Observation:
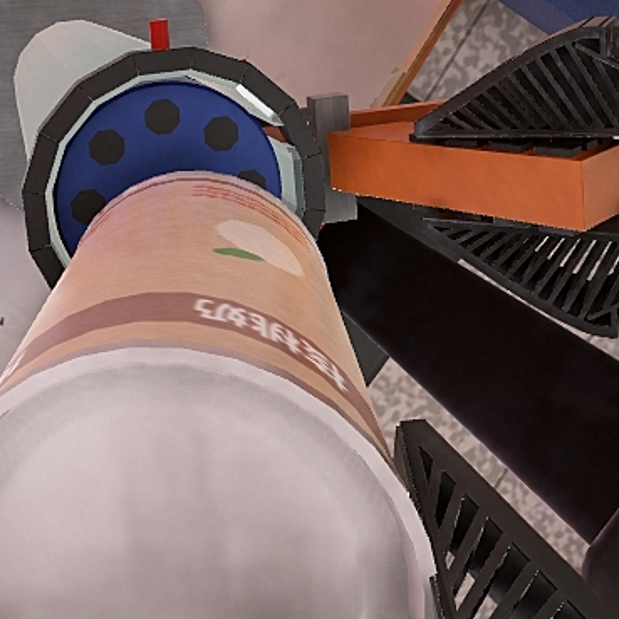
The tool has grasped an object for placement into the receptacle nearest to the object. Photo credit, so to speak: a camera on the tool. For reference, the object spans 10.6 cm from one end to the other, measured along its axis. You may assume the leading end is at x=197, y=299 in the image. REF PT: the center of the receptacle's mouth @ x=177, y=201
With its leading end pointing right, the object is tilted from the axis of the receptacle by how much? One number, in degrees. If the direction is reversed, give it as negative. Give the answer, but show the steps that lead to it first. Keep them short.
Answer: Leading end at x=197, y=299
50 mm back along its center line: x=187, y=392
If it were straight, that would be at x=260, y=397
The difference has a component of 70.6 px left
At about 5.49 px/mm, that's 70.6 / 5.49 = 12.9 mm
Its rear end leans asin(12.9 / 50) = 15° that way, so its leading end points right
Answer: 15
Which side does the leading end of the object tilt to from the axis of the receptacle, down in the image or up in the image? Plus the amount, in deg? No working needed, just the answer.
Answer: down, 1 degree
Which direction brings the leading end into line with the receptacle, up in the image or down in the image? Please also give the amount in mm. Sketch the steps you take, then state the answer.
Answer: Leading end at x=197, y=299, receptacle at x=177, y=201
Gap along the axis ≈ 19.6 mm
Pushed straight in, it lands at x=179, y=272
Its miss has a component of 71.1 px down in the image
Scale that way ≈ 3.84 px/mm
Offset = 71.1 / 3.84 = 18.5 mm
Answer: up, 18.5 mm
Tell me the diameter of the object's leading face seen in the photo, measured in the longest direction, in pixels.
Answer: 264 px
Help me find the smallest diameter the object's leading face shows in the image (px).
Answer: 250 px
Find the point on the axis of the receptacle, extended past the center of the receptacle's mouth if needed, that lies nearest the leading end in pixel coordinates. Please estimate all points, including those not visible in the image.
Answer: x=194, y=222
